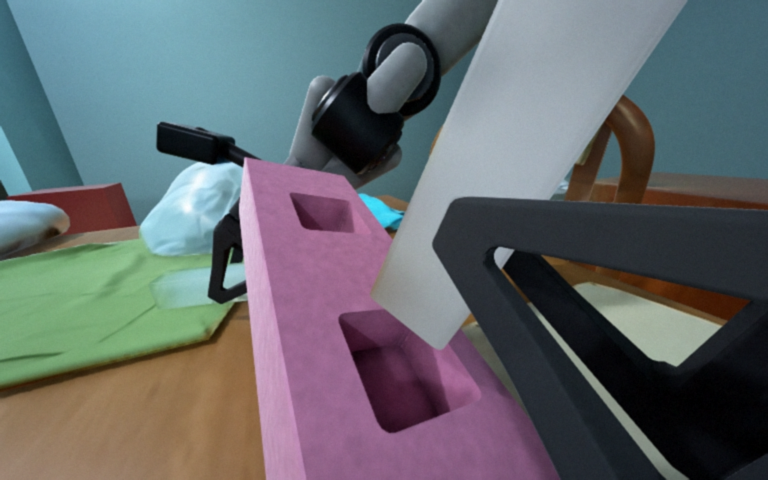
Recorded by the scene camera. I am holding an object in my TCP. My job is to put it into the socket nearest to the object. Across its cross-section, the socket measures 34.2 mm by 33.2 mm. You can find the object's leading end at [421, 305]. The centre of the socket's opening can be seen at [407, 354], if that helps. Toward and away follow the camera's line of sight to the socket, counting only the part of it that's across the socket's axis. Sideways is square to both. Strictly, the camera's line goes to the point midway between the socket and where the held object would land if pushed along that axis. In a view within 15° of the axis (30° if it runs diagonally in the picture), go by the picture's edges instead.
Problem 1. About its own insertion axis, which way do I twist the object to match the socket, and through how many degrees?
Clockwise, through 26.7 degrees.
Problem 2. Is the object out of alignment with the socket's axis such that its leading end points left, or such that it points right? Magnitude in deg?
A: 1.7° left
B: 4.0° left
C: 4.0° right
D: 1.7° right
D
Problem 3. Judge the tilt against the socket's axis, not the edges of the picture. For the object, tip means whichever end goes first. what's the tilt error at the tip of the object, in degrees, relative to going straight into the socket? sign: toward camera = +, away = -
+1.6°
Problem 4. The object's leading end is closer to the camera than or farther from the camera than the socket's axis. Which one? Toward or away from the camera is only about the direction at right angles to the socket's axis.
Farther
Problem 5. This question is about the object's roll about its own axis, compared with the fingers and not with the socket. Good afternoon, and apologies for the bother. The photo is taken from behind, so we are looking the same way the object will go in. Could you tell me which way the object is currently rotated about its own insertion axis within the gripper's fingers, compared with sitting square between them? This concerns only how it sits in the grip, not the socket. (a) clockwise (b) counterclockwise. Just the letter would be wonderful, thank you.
b
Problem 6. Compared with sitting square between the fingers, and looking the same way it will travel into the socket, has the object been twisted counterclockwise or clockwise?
counterclockwise
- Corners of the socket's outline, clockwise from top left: [335, 314], [421, 304], [485, 397], [384, 441]
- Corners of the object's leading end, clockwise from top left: [366, 295], [407, 270], [470, 313], [441, 356]
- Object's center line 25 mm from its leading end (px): [454, 244]
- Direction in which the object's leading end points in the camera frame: [-0.34, 0.83, 0.44]
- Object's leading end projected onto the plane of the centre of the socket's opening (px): [417, 312]
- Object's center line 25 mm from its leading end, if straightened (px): [456, 246]
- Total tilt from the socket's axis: 2.3°
